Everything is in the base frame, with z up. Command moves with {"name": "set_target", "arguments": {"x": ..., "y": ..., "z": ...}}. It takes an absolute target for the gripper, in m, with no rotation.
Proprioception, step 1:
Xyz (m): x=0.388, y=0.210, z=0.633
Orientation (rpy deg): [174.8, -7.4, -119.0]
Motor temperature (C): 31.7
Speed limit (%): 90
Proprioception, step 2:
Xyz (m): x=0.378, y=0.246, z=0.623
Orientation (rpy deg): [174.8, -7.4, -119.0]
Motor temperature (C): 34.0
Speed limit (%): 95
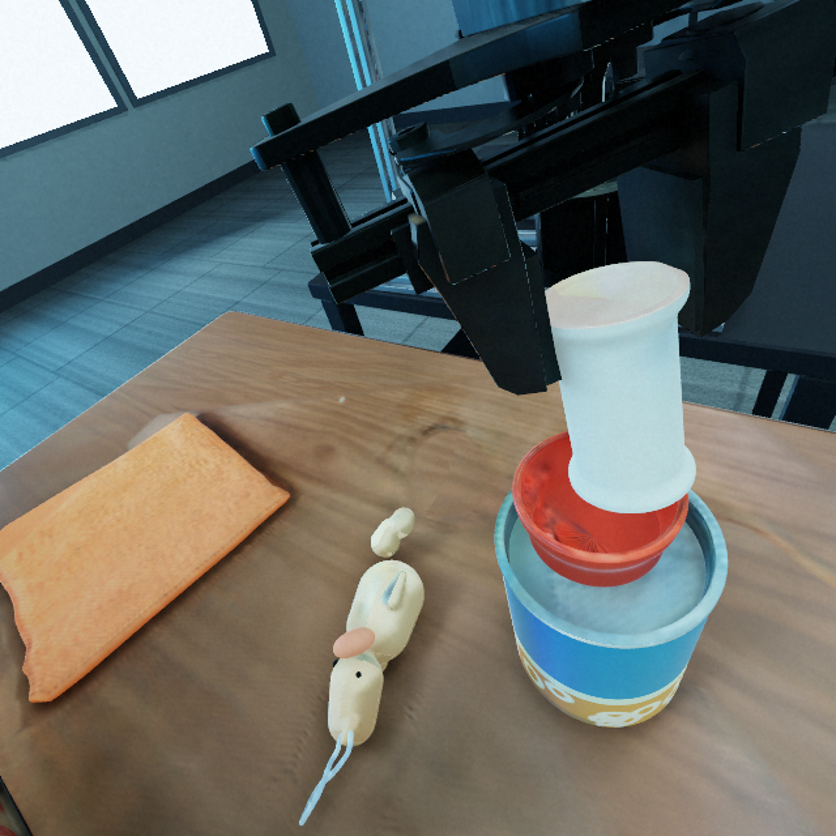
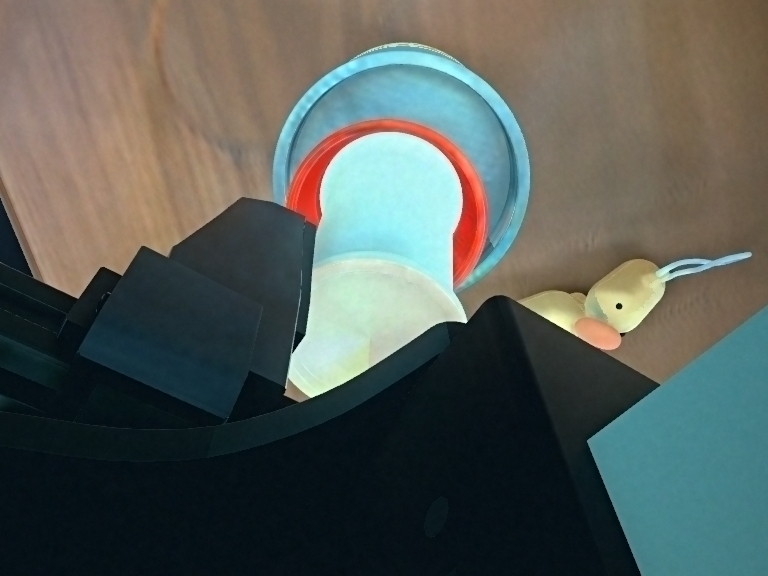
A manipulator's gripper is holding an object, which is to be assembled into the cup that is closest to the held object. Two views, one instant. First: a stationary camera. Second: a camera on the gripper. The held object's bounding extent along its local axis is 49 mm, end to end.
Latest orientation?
[174.8, -7.4, -119.0]

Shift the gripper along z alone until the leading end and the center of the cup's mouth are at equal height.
{"name": "set_target", "arguments": {"x": 0.378, "y": 0.246, "z": 0.608}}

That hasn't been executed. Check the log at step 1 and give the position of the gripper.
x=0.388, y=0.210, z=0.633

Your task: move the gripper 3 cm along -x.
{"name": "set_target", "arguments": {"x": 0.348, "y": 0.246, "z": 0.623}}
